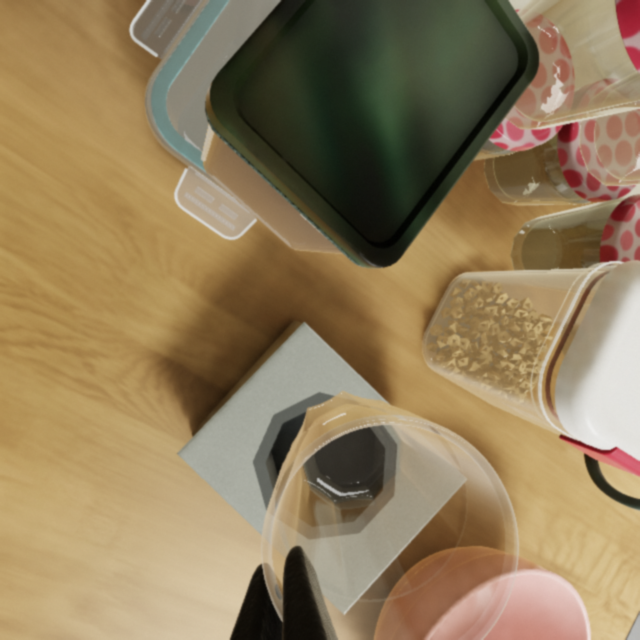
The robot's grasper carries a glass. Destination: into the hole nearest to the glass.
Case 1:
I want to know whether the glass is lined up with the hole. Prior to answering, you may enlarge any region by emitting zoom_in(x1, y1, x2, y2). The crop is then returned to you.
zoom_in(210, 330, 520, 640)
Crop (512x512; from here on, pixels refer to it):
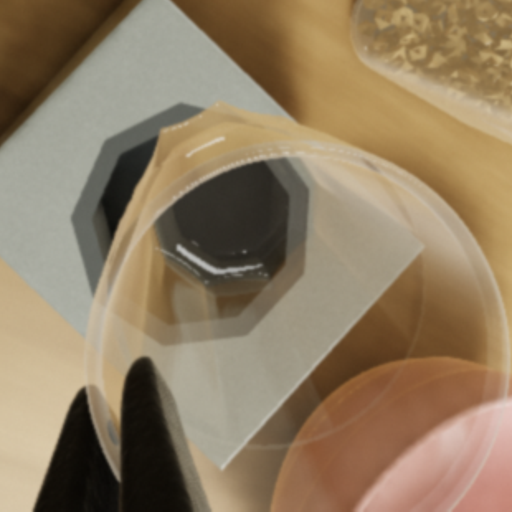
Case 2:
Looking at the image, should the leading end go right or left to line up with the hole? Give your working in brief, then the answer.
Leading end at (228, 193), hole at (193, 224)
Gap along the axis ≈ 2.0 mm
Pushed straight in, it lands at (228, 191)
Its miss has a component of 42.9 px right
Scale that way ≈ 2.63 px/mm
Offset = 42.9 / 2.63 = 16.3 mm
Answer: Left
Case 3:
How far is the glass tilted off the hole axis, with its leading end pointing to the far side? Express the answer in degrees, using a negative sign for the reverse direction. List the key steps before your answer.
Leading end at (228, 193)
50 mm back along its center line: (245, 232)
If it were straight, that would be at (245, 232)
The difference has a component of 0.0 px to the near side
At about 3.26 px/mm, that's 0.0 / 3.26 = 0.0 mm
Its tail end leans asin(0.0 / 50) = 0° that way
Answer: 0
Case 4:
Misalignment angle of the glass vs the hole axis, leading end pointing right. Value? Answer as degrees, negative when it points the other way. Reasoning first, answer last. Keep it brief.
Leading end at (228, 193)
50 mm back along its center line: (245, 232)
If it were straight, that would be at (245, 232)
The difference has a component of 0.0 px left
At about 3.23 px/mm, that's 0.0 / 3.23 = 0.0 mm
Its tail end leans asin(0.0 / 50) = 0° that way
Answer: 0
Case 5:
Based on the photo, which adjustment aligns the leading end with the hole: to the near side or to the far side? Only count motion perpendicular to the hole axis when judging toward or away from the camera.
Far side
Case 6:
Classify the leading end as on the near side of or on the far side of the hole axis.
Near side
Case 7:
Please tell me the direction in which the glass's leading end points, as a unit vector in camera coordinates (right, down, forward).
[-0.04, 0.04, 1.00]
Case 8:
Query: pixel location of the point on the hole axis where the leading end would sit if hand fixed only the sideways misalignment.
(193, 226)
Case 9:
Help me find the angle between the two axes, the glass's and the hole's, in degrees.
0
